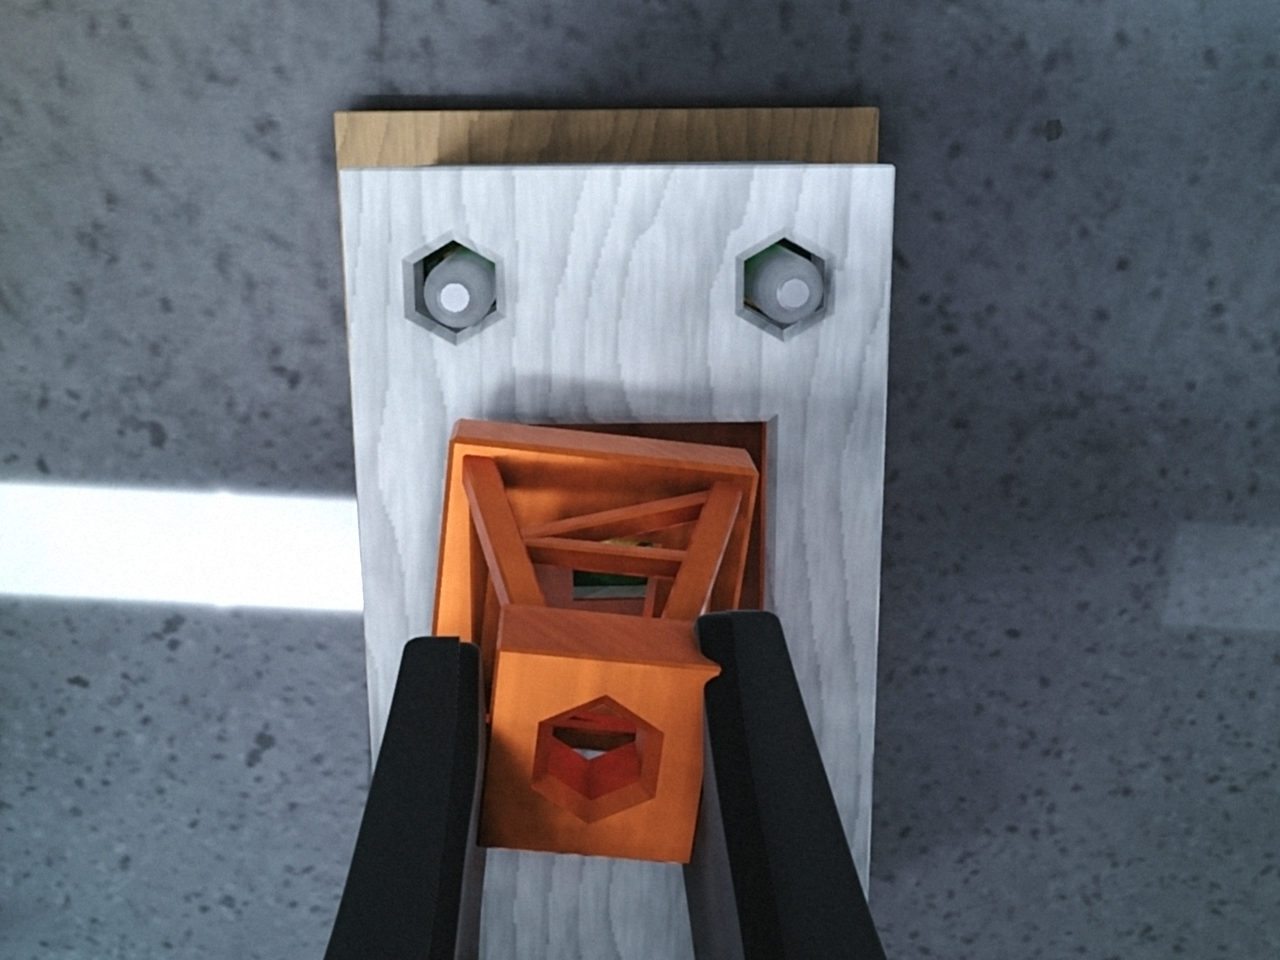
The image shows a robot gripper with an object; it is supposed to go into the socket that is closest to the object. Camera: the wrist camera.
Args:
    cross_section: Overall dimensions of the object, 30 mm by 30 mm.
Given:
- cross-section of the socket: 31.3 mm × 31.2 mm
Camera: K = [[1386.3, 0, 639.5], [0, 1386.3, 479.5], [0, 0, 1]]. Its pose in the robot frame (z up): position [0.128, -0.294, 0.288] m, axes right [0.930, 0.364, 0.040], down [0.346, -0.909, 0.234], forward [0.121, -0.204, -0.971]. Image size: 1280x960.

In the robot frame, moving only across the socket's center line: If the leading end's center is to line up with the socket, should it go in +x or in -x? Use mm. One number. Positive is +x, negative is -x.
+4.0
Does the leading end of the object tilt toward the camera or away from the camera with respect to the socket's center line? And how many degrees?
toward, 3.5°
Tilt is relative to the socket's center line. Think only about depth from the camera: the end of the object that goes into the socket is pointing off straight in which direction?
Toward the camera
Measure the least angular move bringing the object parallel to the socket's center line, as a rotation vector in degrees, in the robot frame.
[-3, -2, 0]
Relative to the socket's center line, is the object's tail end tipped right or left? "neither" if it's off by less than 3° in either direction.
neither
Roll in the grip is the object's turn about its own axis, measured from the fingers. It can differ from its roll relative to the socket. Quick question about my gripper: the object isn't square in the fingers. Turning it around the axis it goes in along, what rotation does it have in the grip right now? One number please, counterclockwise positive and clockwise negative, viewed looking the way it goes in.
-6.9°
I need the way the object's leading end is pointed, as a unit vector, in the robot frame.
[-0.04, 0.05, -1.00]
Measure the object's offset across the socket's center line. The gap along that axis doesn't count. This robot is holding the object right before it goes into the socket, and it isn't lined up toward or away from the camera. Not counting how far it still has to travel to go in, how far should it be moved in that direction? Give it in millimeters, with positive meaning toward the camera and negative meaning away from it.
-1.2 mm
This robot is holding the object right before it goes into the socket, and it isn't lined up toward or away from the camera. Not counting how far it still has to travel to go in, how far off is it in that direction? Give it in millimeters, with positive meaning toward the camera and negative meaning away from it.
+1.2 mm
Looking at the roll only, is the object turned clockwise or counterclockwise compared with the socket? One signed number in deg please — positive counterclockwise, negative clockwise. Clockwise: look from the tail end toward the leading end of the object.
-7.5
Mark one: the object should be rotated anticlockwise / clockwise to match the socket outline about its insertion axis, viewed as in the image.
anticlockwise
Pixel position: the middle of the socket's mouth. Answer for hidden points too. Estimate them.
[623, 566]
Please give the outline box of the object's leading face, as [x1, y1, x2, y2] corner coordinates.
[429, 415, 749, 712]
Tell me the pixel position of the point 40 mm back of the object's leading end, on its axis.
[597, 754]
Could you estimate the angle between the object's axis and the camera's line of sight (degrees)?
20.7°
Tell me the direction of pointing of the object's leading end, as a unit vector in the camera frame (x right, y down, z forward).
[-0.06, -0.29, 0.95]
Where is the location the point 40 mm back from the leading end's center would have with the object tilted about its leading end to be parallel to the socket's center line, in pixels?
[587, 725]
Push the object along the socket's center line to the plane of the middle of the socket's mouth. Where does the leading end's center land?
[586, 557]
